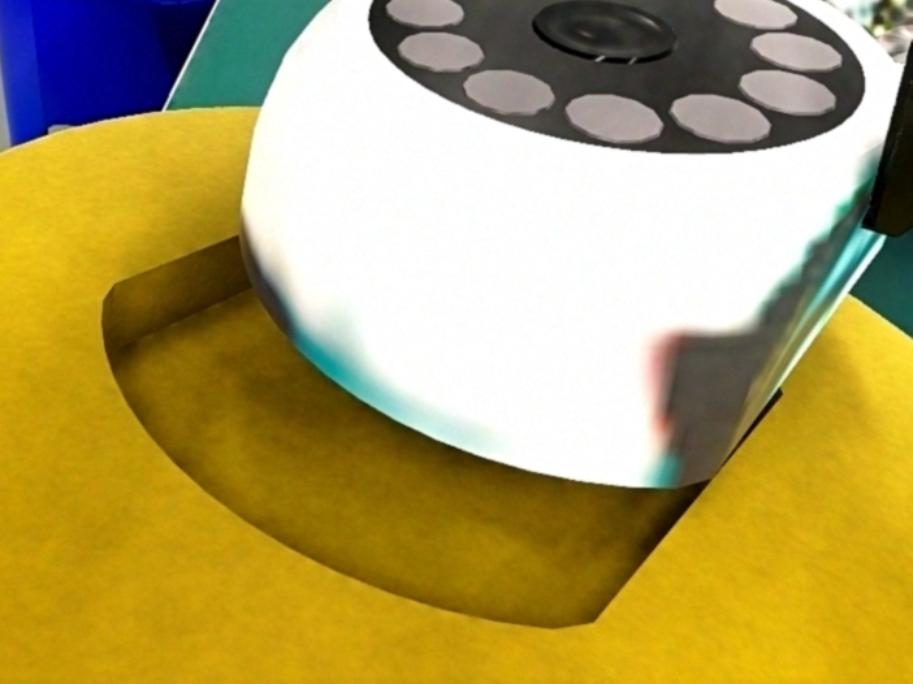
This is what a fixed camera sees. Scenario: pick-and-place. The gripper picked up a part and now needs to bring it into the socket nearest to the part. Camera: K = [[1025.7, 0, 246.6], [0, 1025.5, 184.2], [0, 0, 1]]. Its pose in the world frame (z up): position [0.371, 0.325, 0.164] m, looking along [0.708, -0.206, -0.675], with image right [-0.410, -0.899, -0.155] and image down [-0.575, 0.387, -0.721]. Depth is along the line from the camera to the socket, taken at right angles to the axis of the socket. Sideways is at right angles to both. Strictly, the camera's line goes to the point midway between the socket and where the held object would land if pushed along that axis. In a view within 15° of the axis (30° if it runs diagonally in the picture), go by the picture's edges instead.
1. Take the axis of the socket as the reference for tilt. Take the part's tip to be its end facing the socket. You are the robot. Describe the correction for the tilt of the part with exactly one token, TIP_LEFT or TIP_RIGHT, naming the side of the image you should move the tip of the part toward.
TIP_LEFT
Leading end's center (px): (557, 236)
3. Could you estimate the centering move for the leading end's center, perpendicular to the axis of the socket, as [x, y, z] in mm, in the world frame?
[-5.2, 16.7, 7.8]
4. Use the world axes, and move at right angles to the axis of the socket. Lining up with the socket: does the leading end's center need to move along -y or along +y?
+y
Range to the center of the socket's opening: 12.7 cm
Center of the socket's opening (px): (449, 339)
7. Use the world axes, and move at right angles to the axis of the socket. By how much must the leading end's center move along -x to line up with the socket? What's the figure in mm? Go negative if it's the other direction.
+5
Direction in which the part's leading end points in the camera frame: [-0.01, 0.83, 0.56]
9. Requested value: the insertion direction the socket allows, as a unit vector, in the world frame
[-0.13, 0.39, -0.91]
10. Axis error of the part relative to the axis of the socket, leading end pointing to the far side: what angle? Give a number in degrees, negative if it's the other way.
+10
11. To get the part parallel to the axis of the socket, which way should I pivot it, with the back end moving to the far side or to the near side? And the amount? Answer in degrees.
Far side, 10°
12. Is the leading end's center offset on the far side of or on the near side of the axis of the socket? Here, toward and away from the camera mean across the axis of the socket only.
Far side
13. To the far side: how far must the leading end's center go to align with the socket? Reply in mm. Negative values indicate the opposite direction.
-17
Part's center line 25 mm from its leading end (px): (596, 61)
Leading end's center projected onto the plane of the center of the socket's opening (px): (537, 296)
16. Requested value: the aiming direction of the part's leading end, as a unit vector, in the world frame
[-0.07, 0.22, -0.97]
